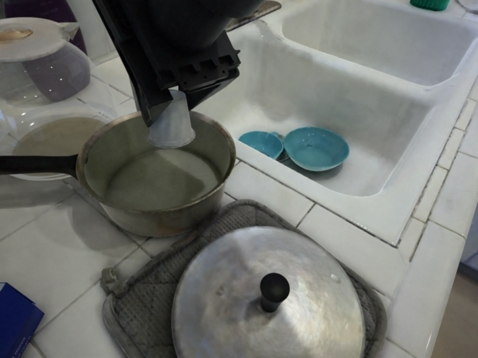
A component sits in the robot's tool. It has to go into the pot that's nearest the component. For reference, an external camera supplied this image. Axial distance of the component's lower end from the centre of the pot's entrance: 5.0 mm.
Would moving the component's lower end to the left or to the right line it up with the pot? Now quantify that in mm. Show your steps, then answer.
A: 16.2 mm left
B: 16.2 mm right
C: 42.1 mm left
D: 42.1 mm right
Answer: Lower end at (171,135), pot at (159,151)
Gap along the axis ≈ 5.0 mm
Pushed straight in, it lands at (172,139)
Its miss has a component of 15.2 px to the right
Scale that way ≈ 0.94 px/mm
Offset = 15.2 / 0.94 = 16.2 mm
Final answer: A
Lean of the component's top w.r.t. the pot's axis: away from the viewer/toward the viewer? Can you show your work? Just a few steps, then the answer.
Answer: If it were straight, the component would be seen about 52° from end-on
It's seen about 60° from end-on
Its top leans 60 - 52 = 8° away from the viewer, so its lower end points toward the viewer
Final answer: Away
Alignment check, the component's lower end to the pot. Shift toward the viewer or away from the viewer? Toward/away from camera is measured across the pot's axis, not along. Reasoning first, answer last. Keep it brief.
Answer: Lower end at (171,135), pot at (159,151)
Gap along the axis ≈ 5.0 mm
Pushed straight in, it lands at (172,139)
Its miss has a component of 10.7 px away from the viewer
Scale that way ≈ 0.59 px/mm
Offset = 10.7 / 0.59 = 18.1 mm
Final answer: Toward
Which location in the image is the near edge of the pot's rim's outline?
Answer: (168,210)
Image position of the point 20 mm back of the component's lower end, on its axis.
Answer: (169,119)
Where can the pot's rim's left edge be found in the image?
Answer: (77,163)
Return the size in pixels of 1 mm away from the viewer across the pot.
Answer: 0.6
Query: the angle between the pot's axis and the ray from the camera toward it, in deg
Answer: 49
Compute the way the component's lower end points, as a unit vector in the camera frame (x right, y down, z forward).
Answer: [-0.02, 0.78, 0.62]
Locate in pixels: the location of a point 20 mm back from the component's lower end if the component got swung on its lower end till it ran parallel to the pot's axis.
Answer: (169,120)
